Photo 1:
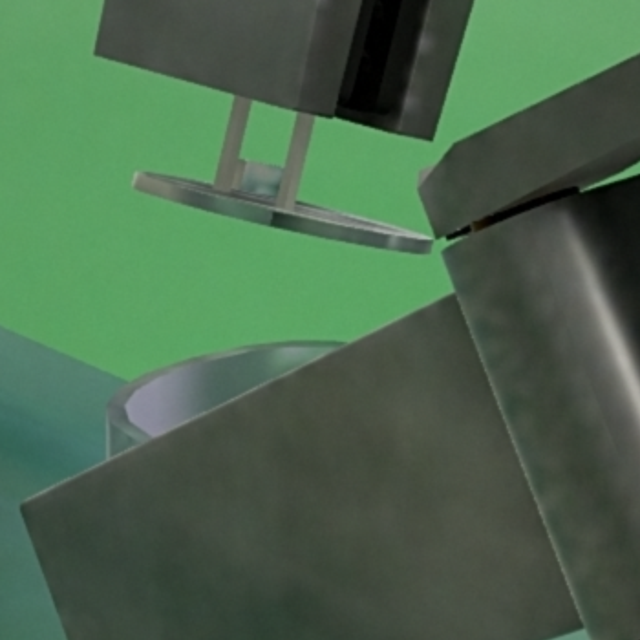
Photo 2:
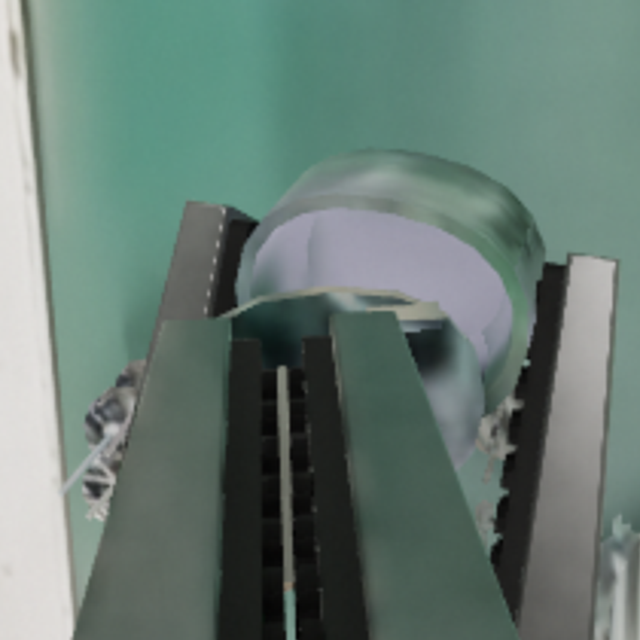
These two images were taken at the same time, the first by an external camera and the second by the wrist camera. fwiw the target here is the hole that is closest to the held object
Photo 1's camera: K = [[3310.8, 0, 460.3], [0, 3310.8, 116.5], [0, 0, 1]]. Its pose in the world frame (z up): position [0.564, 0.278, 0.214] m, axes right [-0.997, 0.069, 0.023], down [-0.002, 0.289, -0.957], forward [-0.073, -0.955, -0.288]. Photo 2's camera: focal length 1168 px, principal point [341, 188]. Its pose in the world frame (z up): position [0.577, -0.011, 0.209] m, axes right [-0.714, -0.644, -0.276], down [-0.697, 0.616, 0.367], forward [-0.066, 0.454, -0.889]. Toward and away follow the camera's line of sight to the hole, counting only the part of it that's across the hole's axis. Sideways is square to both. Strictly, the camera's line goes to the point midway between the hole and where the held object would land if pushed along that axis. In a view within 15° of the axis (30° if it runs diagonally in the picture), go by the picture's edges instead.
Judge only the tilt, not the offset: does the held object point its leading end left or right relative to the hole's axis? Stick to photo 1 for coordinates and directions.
Left
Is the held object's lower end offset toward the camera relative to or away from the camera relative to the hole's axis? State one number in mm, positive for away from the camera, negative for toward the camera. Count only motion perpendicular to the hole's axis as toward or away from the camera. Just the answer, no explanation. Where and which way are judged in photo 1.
0.1
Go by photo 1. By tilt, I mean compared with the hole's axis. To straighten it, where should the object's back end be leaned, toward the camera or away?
It should be leaned toward the camera.
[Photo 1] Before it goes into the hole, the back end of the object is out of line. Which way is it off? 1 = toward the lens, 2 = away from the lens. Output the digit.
2
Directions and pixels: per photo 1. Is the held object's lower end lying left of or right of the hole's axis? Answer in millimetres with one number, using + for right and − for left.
-0.1
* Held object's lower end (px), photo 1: [282, 220]
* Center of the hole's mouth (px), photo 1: [281, 401]
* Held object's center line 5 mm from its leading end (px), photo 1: [297, 156]
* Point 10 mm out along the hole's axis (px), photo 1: [282, 278]
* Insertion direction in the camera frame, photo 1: [-0.02, 0.96, 0.29]
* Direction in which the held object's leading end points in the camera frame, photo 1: [-0.23, 0.97, 0.01]
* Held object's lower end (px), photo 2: [330, 402]
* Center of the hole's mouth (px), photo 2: [376, 316]
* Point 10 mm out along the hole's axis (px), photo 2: [346, 373]
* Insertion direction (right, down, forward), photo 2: [0.28, -0.37, 0.89]
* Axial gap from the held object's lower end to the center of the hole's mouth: 14.6 mm
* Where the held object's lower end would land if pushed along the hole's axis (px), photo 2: [376, 315]
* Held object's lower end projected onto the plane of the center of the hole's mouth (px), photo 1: [280, 400]
